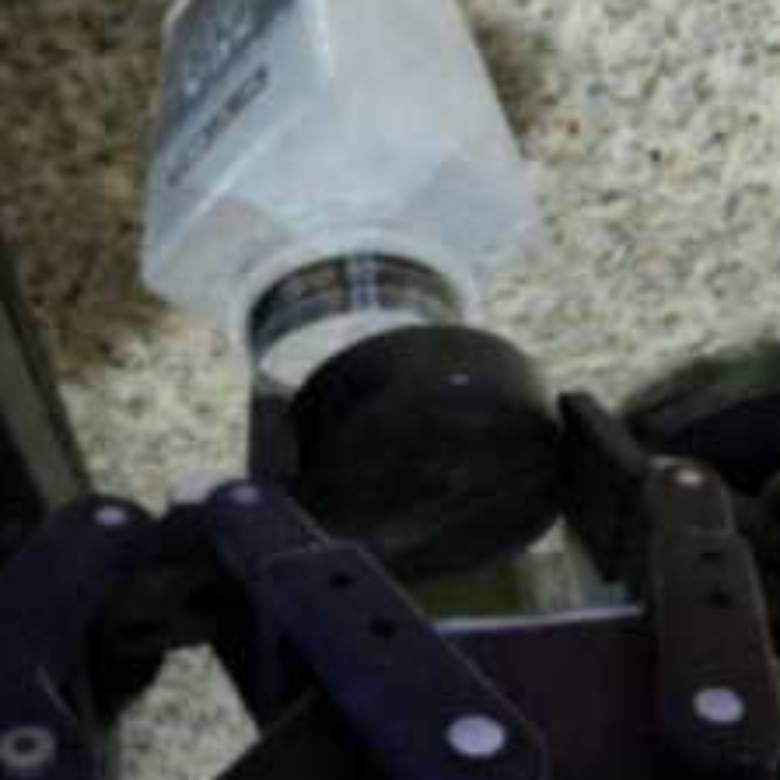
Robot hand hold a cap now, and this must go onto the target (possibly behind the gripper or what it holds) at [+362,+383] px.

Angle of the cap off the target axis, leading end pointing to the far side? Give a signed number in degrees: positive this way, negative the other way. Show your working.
If it were straight, the cap would be seen about 58° from end-on
It's seen about 45° from end-on
Its rear end leans 58 - 45 = 13° to the near side, so its leading end points to the far side
So: 13
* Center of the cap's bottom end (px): [419, 431]
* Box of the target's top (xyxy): [243, 305, 478, 446]
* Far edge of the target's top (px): [374, 444]
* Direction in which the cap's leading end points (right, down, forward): [-0.01, -0.58, 0.82]
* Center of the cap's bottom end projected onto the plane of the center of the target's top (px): [411, 381]
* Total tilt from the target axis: 13°
